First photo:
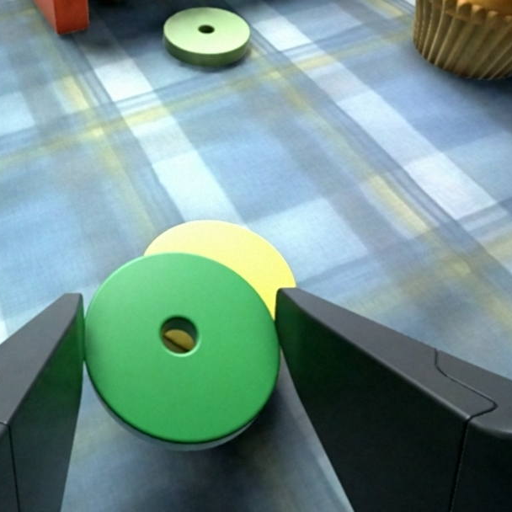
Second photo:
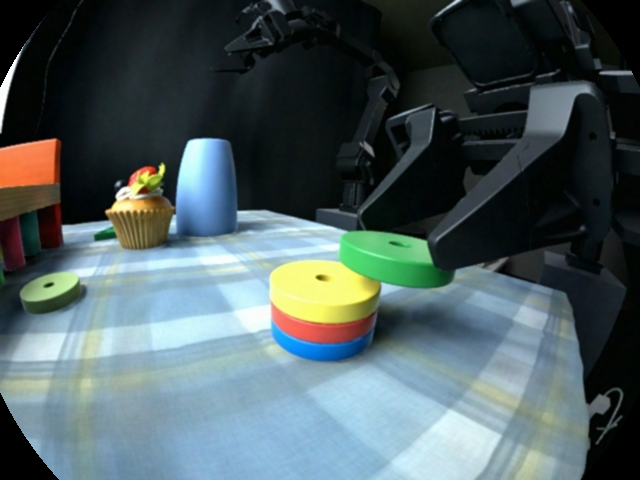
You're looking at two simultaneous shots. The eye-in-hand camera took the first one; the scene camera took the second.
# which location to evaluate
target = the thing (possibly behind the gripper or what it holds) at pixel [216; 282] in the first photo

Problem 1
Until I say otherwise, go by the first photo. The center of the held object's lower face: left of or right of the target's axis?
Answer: Left
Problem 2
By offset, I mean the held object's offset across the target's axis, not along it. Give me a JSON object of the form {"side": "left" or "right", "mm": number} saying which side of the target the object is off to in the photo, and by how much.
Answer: {"side": "left", "mm": 5.6}
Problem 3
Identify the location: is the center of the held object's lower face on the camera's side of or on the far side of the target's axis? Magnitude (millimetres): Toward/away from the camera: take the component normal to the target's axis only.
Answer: Camera's side, 25.0 mm
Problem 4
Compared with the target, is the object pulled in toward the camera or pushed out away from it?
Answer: Pulled in
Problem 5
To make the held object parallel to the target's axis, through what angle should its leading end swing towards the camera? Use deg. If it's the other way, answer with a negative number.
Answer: 3
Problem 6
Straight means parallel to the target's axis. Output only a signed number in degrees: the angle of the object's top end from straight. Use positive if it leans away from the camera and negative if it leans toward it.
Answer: -3
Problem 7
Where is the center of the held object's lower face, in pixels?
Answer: (176, 347)
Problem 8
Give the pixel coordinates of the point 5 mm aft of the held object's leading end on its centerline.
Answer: (178, 339)
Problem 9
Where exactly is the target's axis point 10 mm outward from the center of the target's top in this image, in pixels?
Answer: (221, 263)
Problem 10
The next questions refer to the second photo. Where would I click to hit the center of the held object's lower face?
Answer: (396, 265)
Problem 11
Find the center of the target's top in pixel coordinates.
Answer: (326, 277)
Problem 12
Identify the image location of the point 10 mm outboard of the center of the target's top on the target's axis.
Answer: (328, 252)
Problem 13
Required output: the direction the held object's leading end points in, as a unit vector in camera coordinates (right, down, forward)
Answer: [-0.11, 0.97, 0.22]
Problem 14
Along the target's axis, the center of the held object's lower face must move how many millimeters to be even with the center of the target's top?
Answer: 8.8 mm
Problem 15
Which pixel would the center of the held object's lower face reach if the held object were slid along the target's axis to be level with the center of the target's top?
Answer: (392, 287)
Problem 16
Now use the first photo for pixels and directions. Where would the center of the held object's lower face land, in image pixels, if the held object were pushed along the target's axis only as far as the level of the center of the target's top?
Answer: (174, 362)
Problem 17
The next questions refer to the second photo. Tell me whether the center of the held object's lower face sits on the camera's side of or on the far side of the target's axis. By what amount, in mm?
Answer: Camera's side, 2.1 mm
